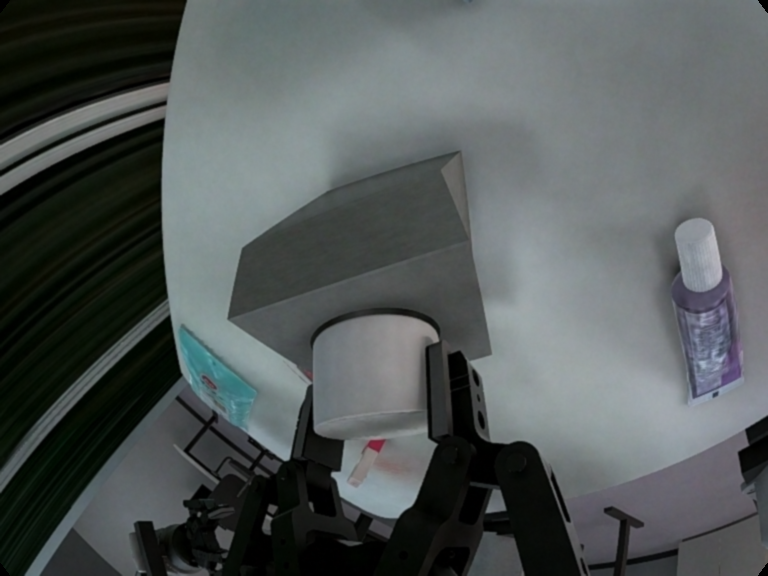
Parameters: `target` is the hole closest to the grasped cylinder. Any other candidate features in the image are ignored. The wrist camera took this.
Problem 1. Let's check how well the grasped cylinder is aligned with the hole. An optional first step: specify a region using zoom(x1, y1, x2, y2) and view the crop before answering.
zoom(250, 250, 470, 470)
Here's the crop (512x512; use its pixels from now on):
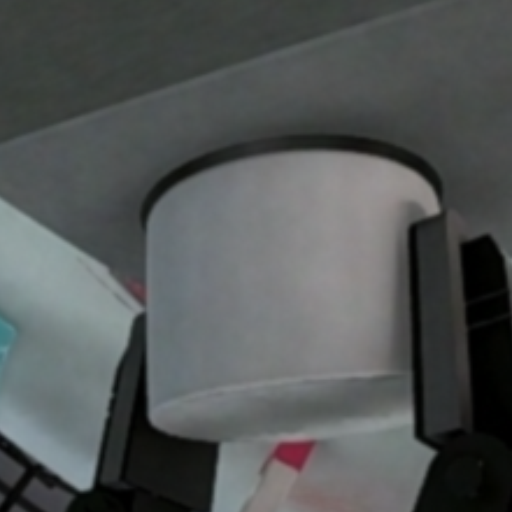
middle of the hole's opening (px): (293, 217)
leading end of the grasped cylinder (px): (293, 221)
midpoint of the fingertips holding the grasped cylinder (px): (306, 306)
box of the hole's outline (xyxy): [140, 134, 442, 275]
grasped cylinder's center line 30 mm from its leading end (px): (307, 377)
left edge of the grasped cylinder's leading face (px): (150, 233)
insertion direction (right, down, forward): [-0.11, -0.80, 0.59]
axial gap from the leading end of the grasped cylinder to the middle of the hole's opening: 3.3 mm
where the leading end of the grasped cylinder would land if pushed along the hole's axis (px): (291, 205)
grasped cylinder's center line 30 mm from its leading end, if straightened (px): (309, 377)
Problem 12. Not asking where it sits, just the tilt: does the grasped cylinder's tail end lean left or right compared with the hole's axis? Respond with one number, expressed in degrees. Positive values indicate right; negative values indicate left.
-1
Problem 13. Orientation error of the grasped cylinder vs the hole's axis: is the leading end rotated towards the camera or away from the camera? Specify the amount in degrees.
towards, 1°
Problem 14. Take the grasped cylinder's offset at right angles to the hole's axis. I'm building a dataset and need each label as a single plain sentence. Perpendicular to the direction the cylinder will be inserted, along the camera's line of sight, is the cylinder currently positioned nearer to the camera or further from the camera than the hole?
It is positioned nearer to the camera.
